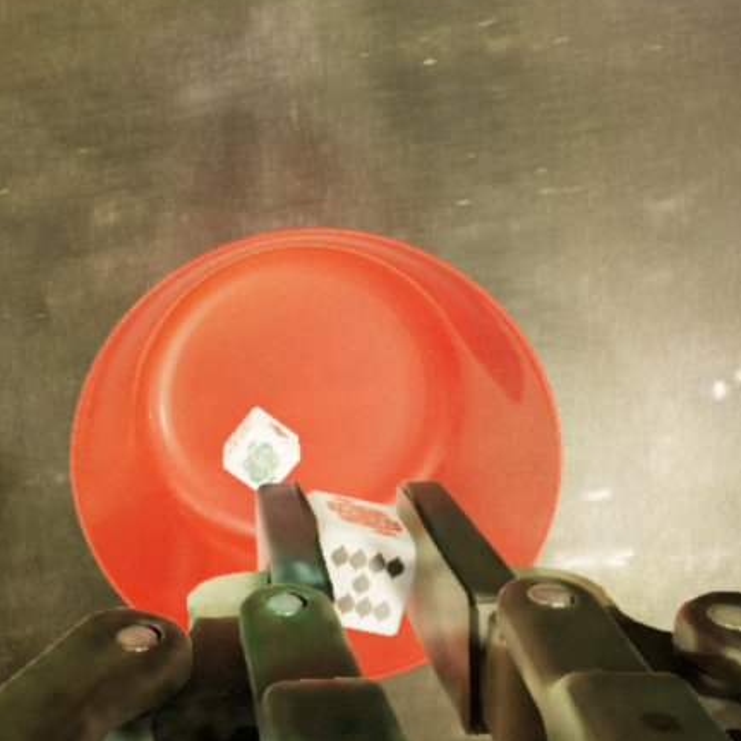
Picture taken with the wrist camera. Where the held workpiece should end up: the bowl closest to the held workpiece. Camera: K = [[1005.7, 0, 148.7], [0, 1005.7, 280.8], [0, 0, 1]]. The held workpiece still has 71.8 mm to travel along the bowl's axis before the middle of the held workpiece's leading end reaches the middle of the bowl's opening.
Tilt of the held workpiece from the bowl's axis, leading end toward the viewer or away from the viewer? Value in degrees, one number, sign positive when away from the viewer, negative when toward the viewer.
1.1

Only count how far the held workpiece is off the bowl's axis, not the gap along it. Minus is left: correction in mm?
-4.8 mm

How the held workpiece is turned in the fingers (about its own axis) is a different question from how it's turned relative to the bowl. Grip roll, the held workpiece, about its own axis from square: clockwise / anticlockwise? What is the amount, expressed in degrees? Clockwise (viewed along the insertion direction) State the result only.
Clockwise, 13.6°

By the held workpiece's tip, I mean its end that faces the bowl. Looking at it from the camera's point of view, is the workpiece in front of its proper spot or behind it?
front

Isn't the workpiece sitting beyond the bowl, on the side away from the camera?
No

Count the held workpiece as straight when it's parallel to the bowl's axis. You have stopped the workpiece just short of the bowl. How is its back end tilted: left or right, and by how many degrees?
Right, 6.1°

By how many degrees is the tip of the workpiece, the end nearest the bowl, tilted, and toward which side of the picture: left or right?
6.1° to the left

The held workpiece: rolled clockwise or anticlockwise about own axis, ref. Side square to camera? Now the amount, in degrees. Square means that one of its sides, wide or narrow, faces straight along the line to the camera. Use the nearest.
Clockwise, 35.1°
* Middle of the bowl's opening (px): (307, 468)
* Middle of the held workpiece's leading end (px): (341, 539)
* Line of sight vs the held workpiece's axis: 26.9°
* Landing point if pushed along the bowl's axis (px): (318, 399)
